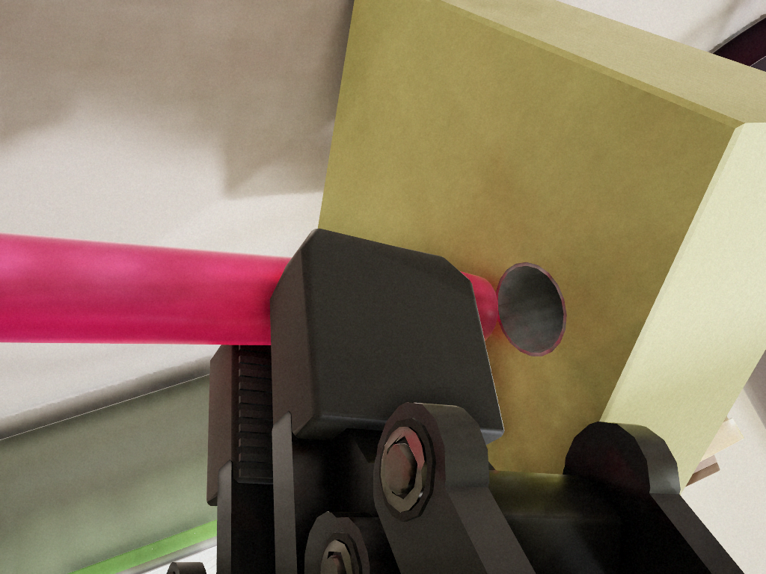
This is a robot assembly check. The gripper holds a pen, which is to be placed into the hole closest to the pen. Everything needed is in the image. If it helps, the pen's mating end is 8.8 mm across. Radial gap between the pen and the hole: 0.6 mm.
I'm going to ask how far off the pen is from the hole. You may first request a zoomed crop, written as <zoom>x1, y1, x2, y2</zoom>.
<zoom>350, 200, 600, 450</zoom>
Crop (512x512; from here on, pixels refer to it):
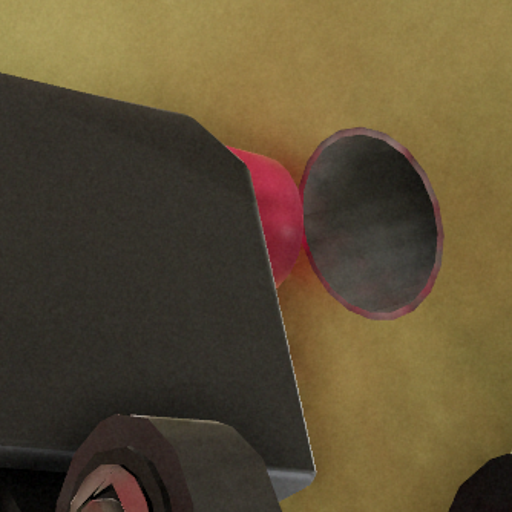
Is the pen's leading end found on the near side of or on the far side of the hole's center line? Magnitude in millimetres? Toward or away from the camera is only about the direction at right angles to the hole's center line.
6.3 mm to the far side
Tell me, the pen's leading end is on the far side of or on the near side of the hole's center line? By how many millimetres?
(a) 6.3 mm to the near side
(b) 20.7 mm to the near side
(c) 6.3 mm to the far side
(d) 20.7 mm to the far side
c
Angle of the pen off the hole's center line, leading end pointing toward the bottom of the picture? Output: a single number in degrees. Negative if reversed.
12
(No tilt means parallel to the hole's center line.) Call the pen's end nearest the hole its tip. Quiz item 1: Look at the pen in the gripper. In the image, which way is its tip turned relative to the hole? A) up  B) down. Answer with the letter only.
B
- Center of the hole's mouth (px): (366,224)
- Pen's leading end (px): (272,226)
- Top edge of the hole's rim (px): (344,136)
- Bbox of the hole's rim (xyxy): [302, 135, 437, 312]
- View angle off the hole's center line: 45°
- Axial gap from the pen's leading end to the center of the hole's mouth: 1.2 mm
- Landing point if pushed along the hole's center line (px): (287,222)
